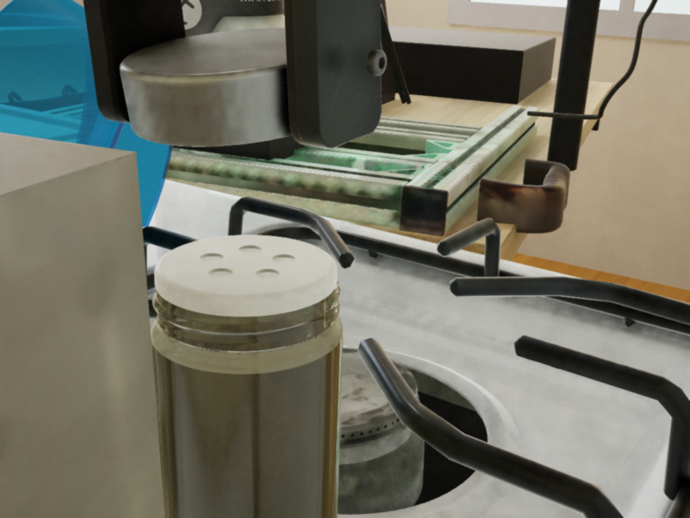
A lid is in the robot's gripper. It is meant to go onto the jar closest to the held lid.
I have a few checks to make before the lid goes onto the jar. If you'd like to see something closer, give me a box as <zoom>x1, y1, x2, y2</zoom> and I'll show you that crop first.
<zoom>40, 0, 440, 400</zoom>
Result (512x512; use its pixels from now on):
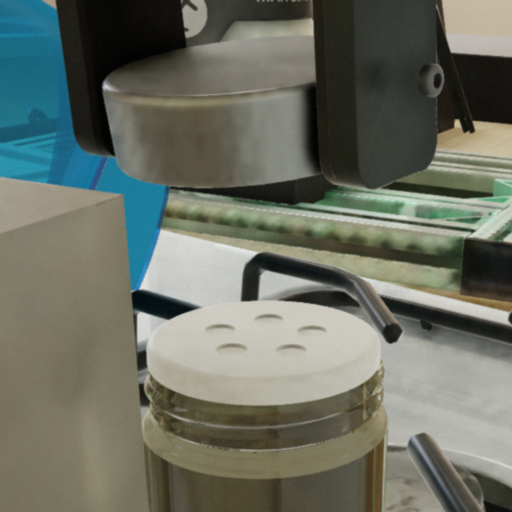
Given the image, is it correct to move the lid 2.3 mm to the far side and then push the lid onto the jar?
No. That move goes the wrong way. Swing the lid's tail end 7° right and 5° to the far side, pivoting on its leading end. Move the lid 2.3 mm to the near side. Then guide it straight on.
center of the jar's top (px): [265, 334]
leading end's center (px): [257, 144]
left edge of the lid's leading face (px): [118, 159]
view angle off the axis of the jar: 70°
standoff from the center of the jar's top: 31.8 mm
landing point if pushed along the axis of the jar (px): [260, 330]
